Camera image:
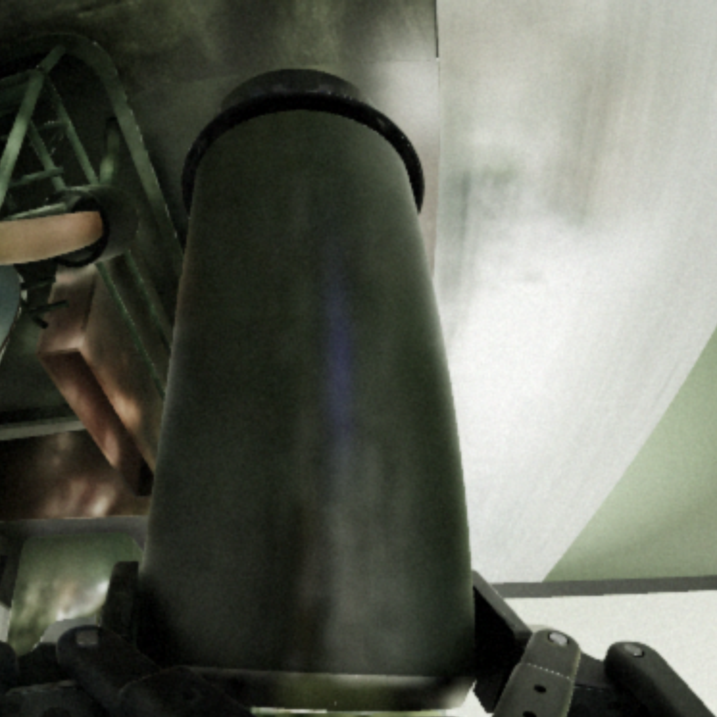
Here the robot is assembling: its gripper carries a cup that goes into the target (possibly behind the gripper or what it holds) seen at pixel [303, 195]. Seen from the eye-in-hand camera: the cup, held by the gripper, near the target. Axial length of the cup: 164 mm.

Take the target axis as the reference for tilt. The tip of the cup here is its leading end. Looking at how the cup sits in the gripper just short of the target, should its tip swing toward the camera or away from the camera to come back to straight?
Its tip should swing 10.6° away from the camera.
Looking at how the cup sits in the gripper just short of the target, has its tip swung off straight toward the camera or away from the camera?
Its tip has swung 10.6° toward the camera.
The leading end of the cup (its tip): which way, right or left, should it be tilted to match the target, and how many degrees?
Left, 1.5°
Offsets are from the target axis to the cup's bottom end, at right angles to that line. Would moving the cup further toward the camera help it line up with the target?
No
